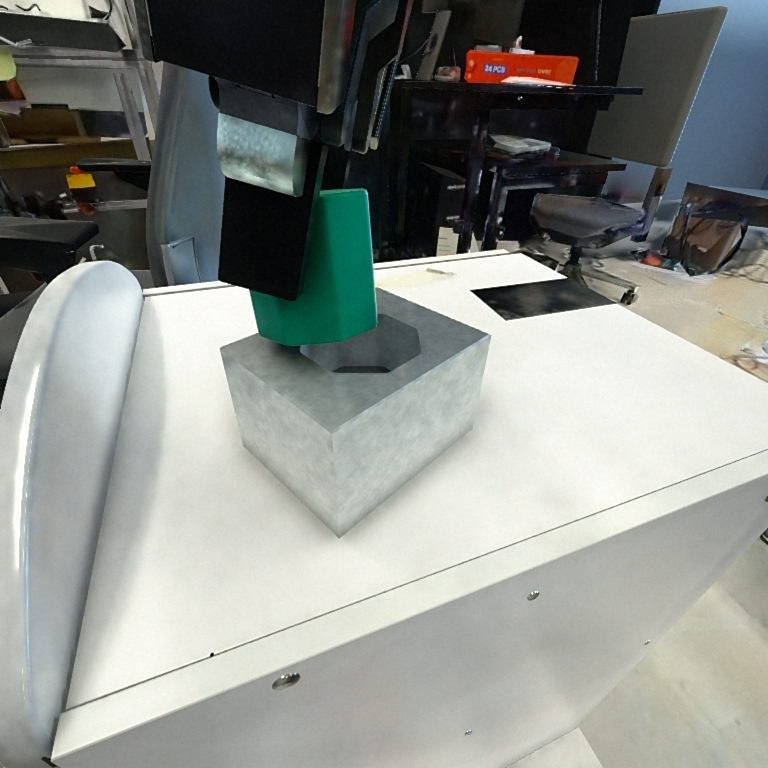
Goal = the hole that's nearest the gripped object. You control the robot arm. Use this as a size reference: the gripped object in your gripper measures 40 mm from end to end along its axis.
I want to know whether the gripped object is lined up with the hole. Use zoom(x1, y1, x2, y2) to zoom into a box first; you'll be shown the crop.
zoom(100, 140, 450, 490)
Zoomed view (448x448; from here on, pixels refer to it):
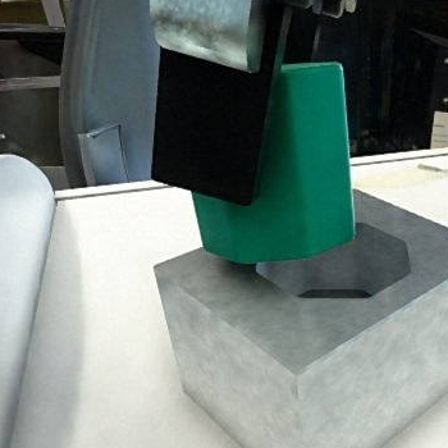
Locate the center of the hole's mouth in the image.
(333, 255)
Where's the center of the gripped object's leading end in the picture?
(281, 236)
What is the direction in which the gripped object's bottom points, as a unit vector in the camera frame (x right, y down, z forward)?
[0.07, 0.89, 0.46]
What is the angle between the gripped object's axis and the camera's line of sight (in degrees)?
71.8 degrees
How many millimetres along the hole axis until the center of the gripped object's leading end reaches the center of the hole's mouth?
5 mm
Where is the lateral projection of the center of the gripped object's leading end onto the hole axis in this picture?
(333, 238)
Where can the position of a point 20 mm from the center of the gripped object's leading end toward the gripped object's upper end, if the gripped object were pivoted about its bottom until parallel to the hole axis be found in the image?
(276, 163)
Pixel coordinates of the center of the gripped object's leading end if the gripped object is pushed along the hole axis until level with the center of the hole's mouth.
(283, 254)
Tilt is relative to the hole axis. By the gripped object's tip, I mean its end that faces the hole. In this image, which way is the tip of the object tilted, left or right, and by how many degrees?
Right, 4.3 degrees
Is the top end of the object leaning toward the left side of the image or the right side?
Left side
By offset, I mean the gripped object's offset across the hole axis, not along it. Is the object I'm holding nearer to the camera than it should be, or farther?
It's farther than it should be.
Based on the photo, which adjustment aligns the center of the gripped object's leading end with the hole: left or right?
right
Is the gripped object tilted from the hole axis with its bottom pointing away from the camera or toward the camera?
toward
